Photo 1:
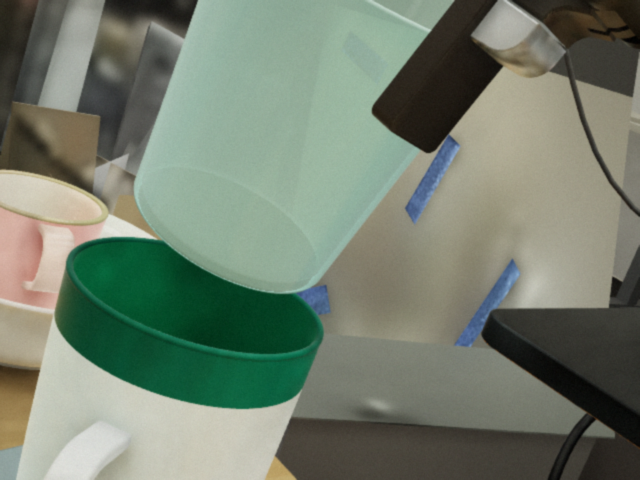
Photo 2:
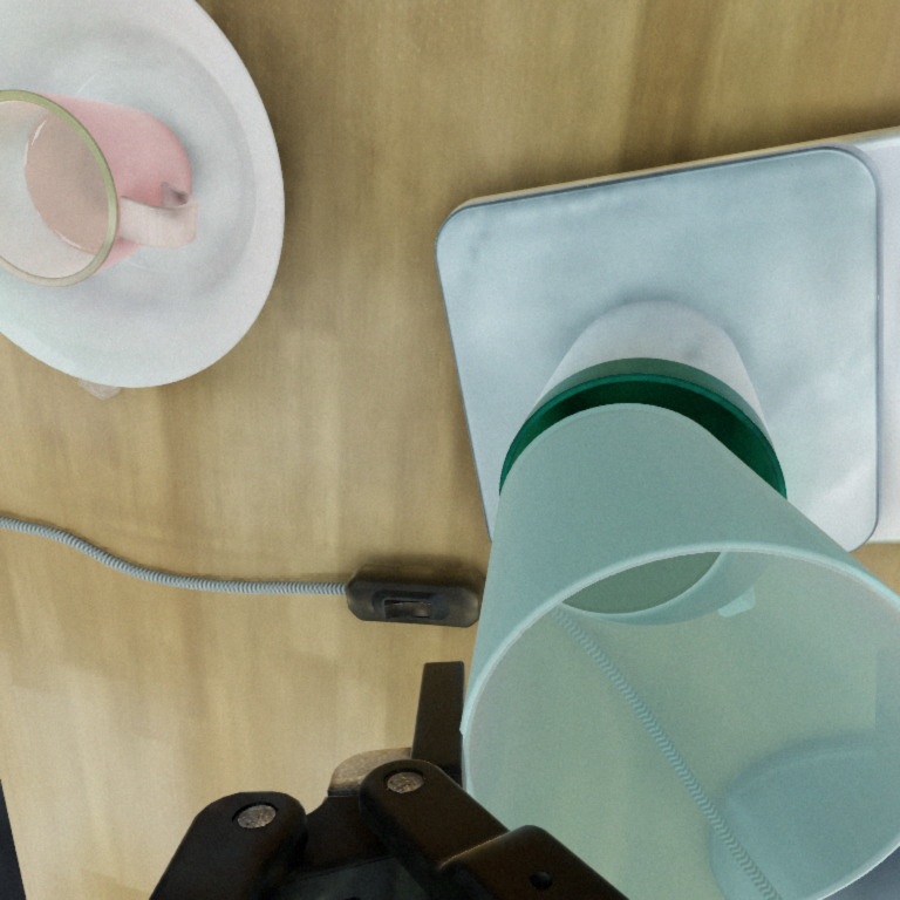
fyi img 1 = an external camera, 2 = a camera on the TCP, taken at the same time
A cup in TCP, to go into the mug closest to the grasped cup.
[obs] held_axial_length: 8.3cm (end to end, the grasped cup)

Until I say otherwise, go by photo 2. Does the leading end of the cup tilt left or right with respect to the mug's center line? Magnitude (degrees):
13.1° left
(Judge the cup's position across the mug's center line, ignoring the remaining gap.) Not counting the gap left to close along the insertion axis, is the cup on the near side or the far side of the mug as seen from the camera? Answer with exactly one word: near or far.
near
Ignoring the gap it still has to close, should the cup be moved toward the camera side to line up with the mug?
No
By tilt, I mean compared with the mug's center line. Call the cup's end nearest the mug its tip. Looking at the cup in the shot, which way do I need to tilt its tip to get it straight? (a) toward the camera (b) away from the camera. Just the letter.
a
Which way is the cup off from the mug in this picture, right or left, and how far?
Left, 4 mm
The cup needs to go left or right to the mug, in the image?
Right
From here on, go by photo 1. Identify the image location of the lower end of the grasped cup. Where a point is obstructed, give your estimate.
[228, 230]
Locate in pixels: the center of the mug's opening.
[199, 291]
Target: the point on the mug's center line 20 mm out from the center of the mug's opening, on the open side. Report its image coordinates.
[220, 226]
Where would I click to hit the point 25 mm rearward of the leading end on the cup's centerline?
[267, 157]
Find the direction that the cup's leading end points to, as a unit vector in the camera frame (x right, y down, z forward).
[-0.47, 0.79, 0.40]
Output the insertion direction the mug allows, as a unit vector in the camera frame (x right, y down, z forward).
[-0.32, 0.91, 0.27]
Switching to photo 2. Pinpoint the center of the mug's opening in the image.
[636, 508]
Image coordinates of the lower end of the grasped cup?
[617, 513]
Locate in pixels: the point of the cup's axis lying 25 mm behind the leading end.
[636, 567]
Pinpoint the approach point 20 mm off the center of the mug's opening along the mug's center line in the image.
[632, 545]
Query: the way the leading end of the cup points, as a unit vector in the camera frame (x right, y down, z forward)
[0.02, -0.39, 0.92]
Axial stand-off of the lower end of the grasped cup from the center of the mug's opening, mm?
17 mm
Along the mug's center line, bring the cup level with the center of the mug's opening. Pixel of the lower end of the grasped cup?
[622, 483]
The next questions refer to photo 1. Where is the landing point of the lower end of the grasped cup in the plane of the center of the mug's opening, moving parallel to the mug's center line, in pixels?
[210, 285]
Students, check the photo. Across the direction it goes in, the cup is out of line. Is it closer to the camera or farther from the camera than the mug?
Farther
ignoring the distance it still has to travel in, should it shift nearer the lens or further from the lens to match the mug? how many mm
nearer the lens, 8 mm
